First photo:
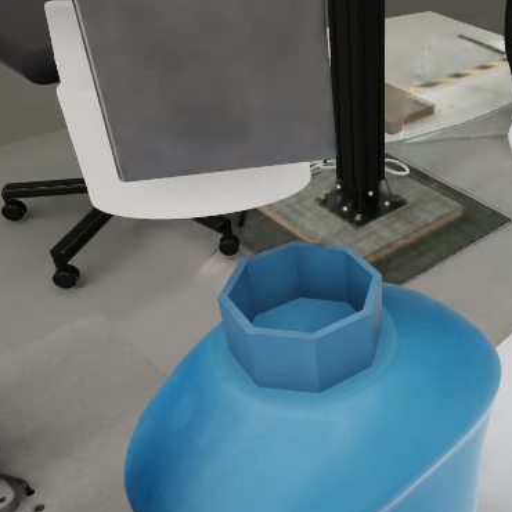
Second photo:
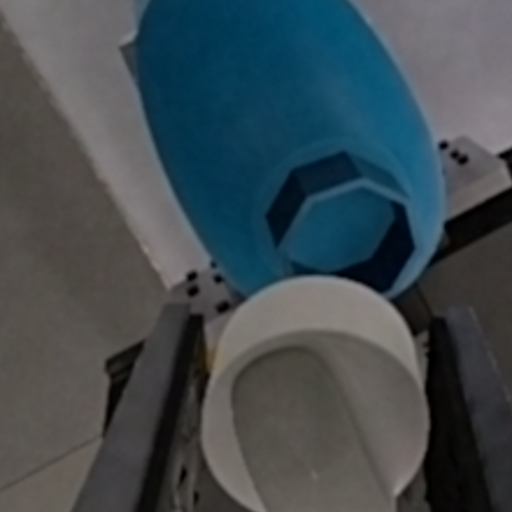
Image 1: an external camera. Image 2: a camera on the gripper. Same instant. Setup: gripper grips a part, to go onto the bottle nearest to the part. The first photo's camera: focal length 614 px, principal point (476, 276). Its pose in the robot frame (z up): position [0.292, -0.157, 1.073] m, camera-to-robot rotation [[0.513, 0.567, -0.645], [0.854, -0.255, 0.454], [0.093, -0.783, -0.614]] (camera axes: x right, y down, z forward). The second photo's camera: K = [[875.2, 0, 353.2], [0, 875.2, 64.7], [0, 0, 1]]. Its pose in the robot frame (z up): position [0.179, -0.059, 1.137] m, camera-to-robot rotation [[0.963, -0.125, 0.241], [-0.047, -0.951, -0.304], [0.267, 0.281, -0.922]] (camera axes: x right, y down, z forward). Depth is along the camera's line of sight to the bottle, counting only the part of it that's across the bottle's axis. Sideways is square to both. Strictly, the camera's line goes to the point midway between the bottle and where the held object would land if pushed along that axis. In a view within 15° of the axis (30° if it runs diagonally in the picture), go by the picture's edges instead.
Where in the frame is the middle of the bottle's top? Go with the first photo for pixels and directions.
(303, 285)

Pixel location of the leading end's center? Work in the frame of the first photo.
(206, 183)

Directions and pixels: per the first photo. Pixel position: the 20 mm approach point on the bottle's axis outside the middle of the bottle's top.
(292, 180)

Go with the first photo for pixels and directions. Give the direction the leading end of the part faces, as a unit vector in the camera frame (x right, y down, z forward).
[0.00, 0.90, 0.43]

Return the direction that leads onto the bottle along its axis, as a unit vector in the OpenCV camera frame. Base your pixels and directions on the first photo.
[-0.09, 0.78, 0.61]

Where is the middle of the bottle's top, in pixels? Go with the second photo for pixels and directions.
(352, 248)

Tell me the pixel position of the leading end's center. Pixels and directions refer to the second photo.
(316, 365)

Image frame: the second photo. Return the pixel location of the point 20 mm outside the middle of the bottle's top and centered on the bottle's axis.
(387, 310)

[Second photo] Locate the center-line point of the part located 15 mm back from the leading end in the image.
(315, 429)

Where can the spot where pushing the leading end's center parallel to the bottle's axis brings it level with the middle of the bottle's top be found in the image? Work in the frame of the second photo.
(295, 311)

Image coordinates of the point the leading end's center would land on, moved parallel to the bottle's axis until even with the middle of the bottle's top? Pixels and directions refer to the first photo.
(223, 264)

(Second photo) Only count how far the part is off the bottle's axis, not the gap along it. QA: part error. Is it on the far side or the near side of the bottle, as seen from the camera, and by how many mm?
Far side, 6.4 mm

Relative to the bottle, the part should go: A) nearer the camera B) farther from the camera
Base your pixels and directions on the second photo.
A

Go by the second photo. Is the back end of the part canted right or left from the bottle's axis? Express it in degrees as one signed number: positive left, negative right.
12

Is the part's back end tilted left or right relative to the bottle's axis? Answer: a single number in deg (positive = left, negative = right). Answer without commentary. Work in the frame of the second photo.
12

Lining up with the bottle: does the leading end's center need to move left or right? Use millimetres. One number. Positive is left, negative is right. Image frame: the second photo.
-13.6

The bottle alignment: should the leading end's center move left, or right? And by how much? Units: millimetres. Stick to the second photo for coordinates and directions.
13.6 mm right

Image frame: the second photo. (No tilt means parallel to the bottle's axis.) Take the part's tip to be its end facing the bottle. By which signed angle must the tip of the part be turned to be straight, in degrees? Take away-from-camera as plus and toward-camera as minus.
-6°

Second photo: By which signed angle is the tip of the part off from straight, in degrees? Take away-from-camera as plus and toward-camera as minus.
+6°

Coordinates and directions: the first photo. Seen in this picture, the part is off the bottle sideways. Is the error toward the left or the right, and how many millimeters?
Toward the left, 12.2 mm

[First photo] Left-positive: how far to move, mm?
-12.2 mm
